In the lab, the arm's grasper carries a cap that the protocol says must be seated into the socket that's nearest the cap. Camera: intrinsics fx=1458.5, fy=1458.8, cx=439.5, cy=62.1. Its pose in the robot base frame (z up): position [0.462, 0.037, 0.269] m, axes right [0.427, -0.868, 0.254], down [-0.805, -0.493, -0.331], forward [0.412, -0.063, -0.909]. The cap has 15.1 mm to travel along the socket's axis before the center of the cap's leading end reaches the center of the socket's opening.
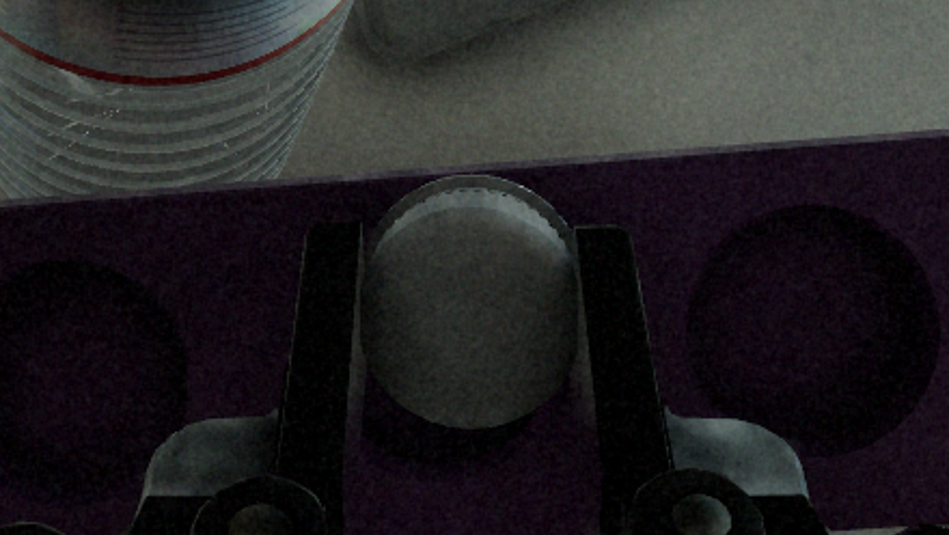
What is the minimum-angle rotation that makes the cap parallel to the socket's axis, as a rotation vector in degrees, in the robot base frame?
[-3, 6, -2]
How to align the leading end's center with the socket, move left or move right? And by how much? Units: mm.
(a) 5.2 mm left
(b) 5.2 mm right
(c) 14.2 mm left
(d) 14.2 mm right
a
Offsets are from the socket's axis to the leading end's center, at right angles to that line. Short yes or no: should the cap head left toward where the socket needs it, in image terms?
Yes
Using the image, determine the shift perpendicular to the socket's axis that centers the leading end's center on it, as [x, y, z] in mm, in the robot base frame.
[-11.6, -1.3, -5.2]
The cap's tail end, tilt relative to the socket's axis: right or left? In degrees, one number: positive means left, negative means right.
0
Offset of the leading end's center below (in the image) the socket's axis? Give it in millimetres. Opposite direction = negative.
-11.7
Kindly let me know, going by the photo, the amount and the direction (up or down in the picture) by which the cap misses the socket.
Up, 11.7 mm
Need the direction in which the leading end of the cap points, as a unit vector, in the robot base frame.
[0.50, -0.05, -0.86]
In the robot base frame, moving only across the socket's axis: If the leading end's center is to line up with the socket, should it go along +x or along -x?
-x
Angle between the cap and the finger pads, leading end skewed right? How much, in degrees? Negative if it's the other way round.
2
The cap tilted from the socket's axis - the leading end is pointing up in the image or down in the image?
Up
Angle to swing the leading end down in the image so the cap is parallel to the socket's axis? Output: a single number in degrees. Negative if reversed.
6
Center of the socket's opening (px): (435,357)
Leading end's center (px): (472,284)
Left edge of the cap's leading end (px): (360,283)
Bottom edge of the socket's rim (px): (435,483)
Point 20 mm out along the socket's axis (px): (428,388)
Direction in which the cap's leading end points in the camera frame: [0.04, -0.10, 0.99]
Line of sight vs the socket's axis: 11°
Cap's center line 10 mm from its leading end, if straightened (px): (471,296)
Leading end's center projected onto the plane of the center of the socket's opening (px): (474,269)
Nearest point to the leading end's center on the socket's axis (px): (430,380)
